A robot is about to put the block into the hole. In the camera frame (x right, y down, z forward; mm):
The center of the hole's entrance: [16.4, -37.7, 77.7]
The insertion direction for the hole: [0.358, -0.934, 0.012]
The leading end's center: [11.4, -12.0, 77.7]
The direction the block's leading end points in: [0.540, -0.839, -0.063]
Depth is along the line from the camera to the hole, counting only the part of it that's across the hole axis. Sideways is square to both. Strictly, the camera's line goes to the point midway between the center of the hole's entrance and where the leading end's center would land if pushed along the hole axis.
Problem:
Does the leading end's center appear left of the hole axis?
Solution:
No

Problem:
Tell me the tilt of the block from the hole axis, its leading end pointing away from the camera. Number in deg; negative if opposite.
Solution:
-4

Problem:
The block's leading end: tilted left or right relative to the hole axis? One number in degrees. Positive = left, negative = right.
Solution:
-12

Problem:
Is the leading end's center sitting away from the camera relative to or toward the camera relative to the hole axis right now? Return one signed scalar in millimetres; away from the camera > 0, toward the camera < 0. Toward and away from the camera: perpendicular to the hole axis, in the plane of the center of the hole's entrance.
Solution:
0
